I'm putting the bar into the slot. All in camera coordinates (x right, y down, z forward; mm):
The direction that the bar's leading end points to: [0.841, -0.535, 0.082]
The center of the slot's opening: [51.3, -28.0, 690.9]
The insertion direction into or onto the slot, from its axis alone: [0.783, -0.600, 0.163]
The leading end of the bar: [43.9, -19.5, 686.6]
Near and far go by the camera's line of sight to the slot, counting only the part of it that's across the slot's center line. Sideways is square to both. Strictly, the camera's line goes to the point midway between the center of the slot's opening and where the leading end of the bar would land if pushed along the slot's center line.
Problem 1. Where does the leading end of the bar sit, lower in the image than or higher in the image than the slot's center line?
Lower
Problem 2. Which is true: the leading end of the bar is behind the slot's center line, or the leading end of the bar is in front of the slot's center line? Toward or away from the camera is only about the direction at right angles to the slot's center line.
In front
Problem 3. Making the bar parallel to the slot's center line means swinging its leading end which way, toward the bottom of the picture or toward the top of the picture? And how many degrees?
5° up
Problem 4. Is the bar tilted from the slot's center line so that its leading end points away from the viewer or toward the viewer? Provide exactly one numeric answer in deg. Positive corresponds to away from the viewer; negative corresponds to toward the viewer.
-5
